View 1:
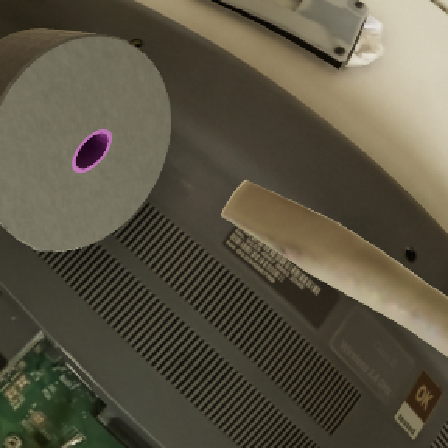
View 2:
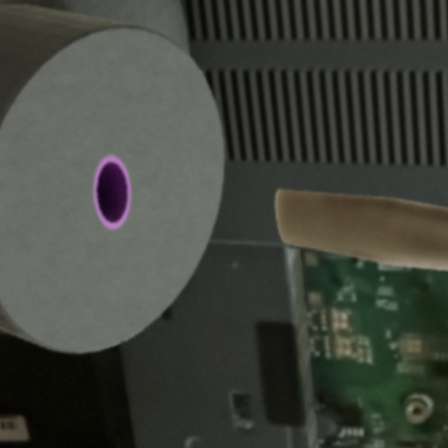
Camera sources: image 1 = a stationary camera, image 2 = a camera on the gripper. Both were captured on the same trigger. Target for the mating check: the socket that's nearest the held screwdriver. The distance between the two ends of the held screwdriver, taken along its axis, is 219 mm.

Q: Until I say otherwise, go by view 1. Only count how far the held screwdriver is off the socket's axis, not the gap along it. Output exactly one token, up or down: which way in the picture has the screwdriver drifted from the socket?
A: up
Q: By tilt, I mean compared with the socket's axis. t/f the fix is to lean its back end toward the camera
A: true
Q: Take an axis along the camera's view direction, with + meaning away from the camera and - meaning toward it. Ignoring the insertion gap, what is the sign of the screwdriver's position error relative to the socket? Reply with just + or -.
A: +
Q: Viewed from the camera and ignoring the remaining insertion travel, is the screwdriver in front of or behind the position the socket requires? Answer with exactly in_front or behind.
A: behind
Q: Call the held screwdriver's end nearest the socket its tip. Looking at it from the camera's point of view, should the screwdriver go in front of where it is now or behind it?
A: front
